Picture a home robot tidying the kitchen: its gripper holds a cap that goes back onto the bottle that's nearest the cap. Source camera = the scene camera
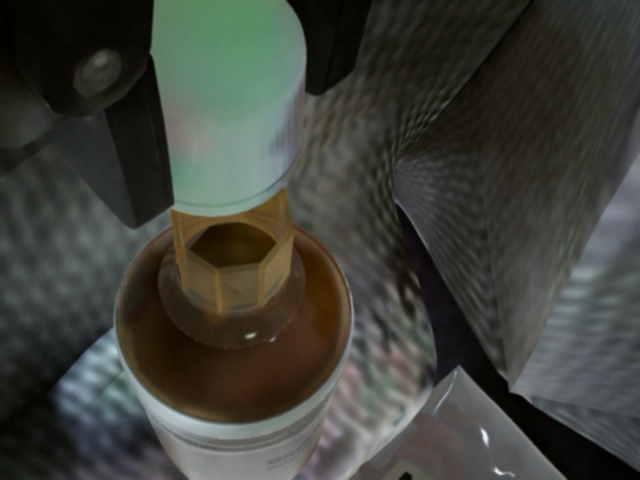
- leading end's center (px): x=213, y=138
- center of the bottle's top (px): x=232, y=217
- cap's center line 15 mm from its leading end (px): x=205, y=77
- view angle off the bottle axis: 29 degrees
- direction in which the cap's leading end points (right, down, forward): [-0.04, 0.49, 0.87]
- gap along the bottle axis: 28.9 mm
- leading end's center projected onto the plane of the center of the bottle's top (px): x=218, y=220
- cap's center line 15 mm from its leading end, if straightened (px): x=210, y=81
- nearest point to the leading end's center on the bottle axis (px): x=230, y=136
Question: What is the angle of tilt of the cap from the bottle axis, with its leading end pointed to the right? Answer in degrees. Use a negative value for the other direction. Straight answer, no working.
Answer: +3
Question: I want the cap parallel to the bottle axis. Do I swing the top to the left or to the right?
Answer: right
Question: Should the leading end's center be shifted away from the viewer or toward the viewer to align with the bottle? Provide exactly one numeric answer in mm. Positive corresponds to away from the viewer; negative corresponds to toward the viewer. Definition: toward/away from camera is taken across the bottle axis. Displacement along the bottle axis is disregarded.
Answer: +0.4
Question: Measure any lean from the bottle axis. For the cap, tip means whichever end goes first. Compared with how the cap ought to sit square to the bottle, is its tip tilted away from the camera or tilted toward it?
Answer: Toward it
